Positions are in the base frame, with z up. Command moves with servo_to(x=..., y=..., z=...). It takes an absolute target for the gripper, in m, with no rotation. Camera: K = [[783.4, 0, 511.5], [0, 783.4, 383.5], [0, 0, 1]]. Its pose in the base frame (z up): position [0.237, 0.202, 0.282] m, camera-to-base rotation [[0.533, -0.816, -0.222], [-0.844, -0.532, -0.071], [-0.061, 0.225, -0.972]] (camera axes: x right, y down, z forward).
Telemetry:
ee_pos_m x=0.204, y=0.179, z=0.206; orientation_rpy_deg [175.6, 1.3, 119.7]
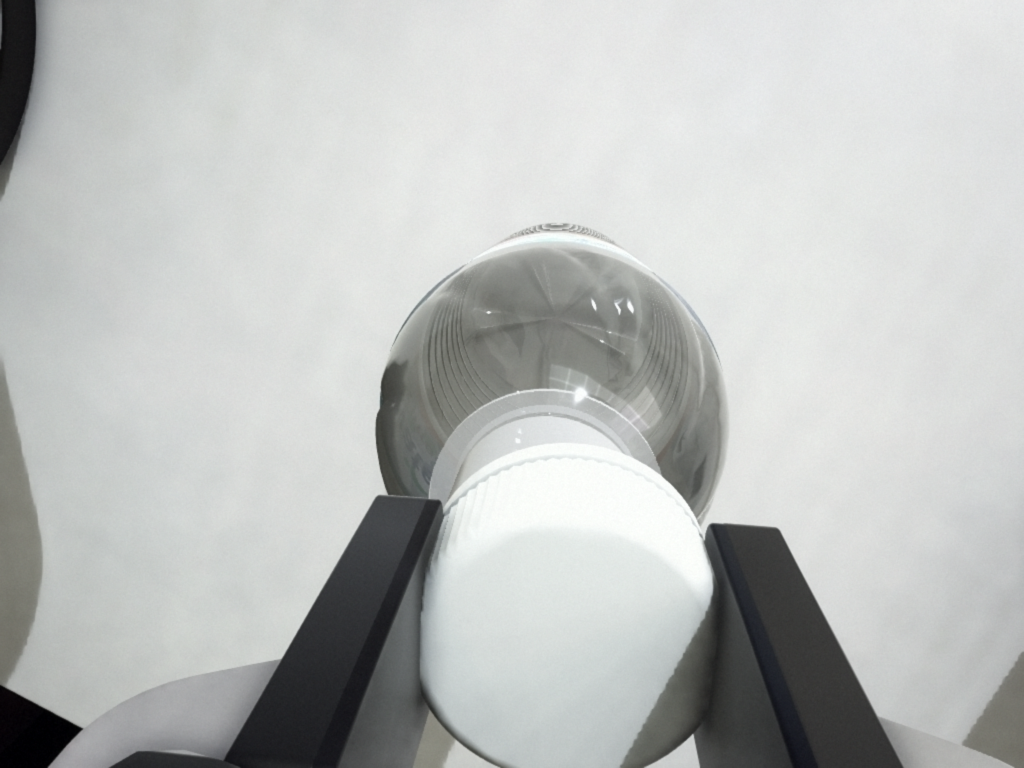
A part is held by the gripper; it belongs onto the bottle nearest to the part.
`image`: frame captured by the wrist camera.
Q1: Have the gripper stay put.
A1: servo_to(x=0.204, y=0.179, z=0.206)
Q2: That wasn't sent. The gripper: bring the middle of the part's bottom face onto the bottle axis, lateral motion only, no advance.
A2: servo_to(x=0.202, y=0.181, z=0.206)
